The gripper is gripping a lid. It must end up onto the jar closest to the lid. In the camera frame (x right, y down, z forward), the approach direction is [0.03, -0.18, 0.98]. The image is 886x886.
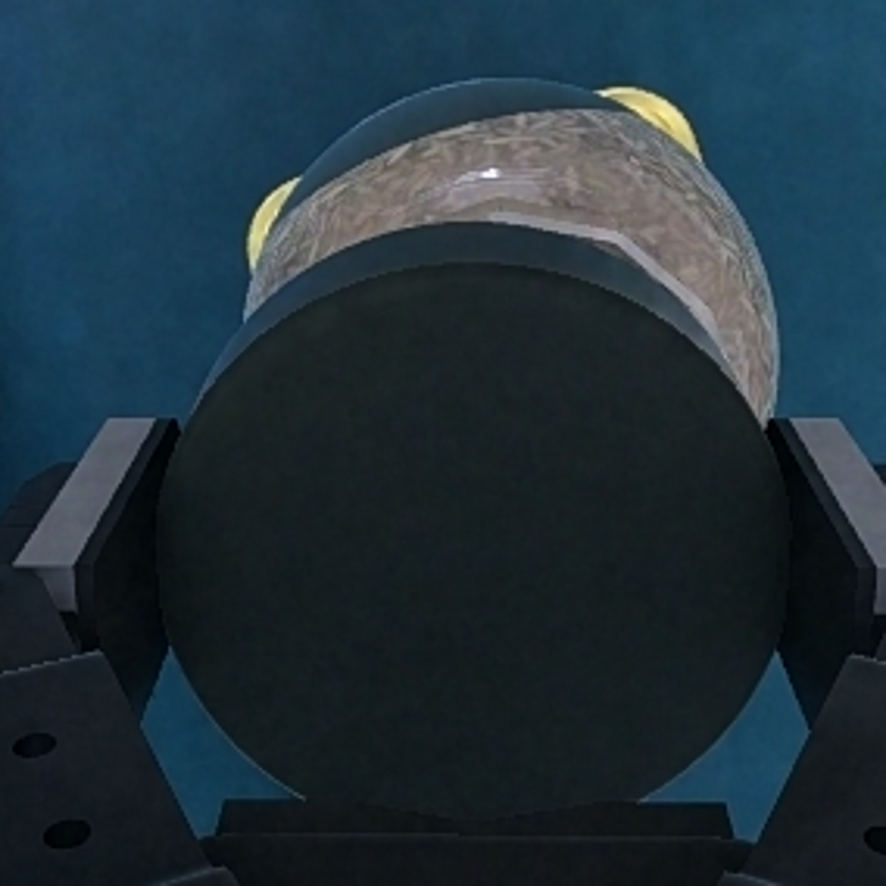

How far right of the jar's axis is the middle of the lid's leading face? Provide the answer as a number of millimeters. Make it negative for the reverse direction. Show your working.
Leading end at x=470, y=494, jar at x=518, y=435
Gap along the axis ≈ 21.0 mm
Pushed straight on, it lands at x=470, y=442
Its miss has a component of 48.3 px left
Scale that way ≈ 8.03 px/mm
Offset = 48.3 / 8.03 = 6.0 mm
So: -6.0

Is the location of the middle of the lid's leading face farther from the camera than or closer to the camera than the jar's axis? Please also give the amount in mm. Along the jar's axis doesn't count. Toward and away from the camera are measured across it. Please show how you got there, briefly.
Leading end at x=470, y=494, jar at x=518, y=435
Gap along the axis ≈ 21.0 mm
Pushed straight on, it lands at x=470, y=442
Its miss has a component of 3.3 px farther from the camera
Scale that way ≈ 7.76 px/mm
Offset = 3.3 / 7.76 = 0.4 mm
So: Farther, 0.4 mm

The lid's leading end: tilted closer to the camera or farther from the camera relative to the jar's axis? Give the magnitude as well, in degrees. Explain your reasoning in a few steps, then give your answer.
If it were straight, the lid would be seen about 18° from end-on
It's seen about 25° from end-on
Its tail end leans 25 - 18 = 7° farther from the camera, so its leading end points closer to the camera
So: Closer, 7 deg
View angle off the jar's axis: 16 deg
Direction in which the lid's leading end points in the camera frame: [0.02, -0.30, 0.95]
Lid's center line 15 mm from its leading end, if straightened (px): x=471, y=540
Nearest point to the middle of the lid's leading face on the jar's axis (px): x=524, y=487
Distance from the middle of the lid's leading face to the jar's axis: 6.0 mm
